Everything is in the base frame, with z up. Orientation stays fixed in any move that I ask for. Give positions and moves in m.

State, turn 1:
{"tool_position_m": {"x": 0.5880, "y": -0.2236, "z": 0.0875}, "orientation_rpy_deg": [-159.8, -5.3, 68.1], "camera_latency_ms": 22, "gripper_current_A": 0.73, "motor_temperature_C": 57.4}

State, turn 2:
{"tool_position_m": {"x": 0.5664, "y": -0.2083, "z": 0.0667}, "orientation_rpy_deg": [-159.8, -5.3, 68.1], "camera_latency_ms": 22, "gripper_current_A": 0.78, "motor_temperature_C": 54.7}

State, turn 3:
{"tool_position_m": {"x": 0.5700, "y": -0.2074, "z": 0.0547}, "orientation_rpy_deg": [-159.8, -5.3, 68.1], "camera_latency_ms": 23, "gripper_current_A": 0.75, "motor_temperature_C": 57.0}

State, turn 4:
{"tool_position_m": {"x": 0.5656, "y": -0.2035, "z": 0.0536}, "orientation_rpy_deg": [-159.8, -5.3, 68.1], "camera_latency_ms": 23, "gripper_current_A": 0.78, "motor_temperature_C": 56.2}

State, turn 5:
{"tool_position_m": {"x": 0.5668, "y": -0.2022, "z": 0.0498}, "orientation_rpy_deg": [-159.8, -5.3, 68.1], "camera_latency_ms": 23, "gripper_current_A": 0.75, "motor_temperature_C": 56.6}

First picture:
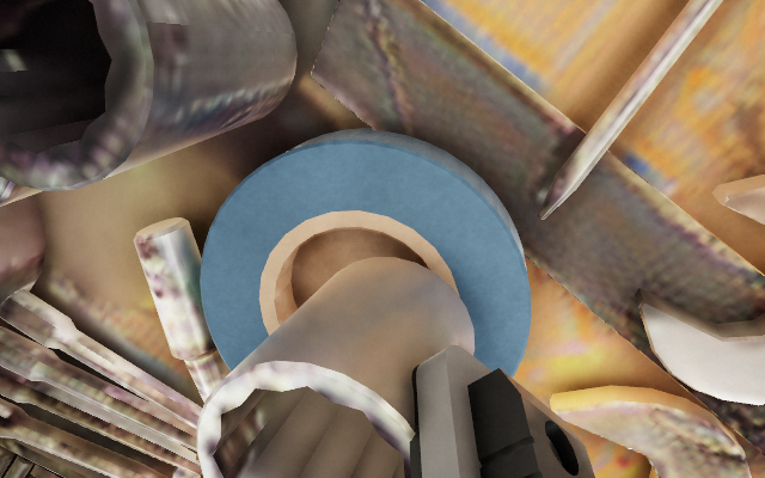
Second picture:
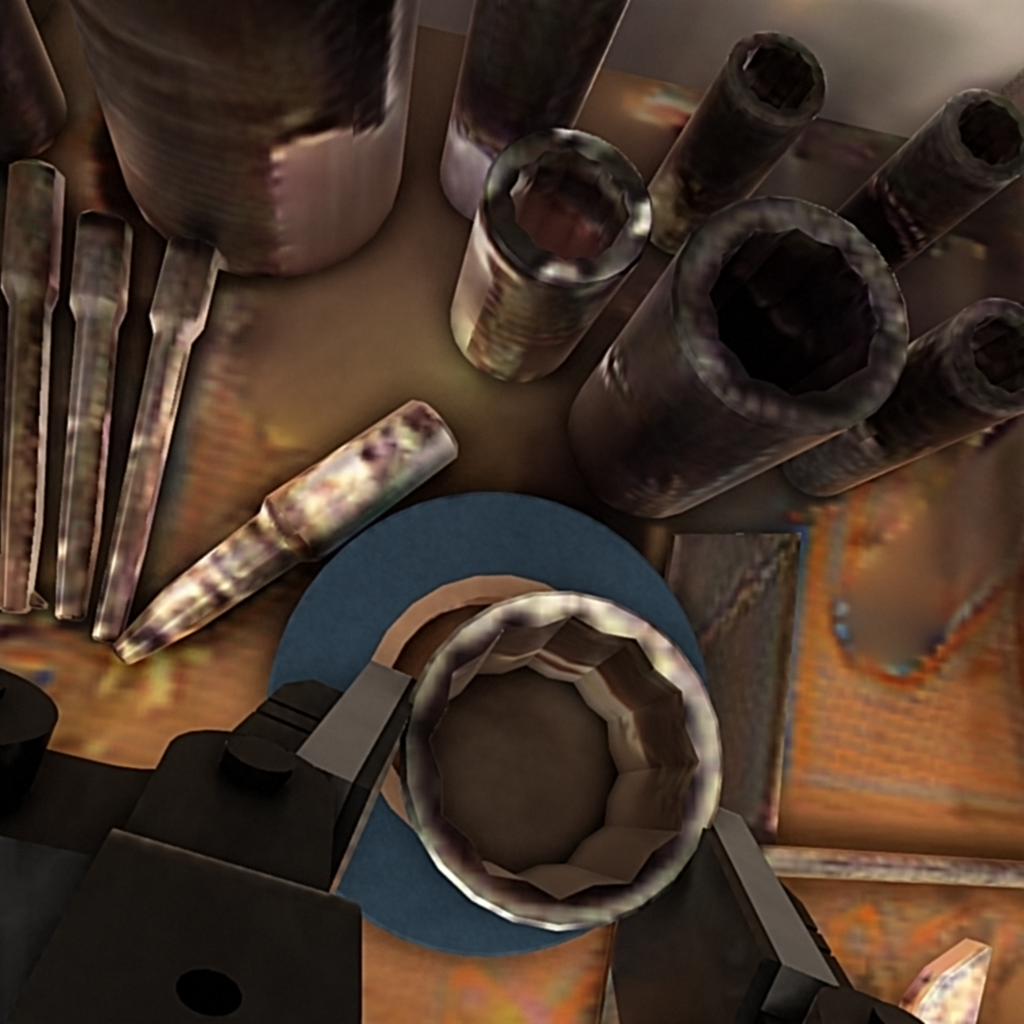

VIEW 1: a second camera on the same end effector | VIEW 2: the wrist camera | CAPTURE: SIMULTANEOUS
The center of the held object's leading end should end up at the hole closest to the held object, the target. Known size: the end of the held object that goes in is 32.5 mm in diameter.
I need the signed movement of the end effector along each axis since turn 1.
{"x": -0.0212, "y": 0.0214, "z": -0.0377}
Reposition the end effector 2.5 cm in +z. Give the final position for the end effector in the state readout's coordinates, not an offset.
{"x": 0.5668, "y": -0.2022, "z": 0.0748}
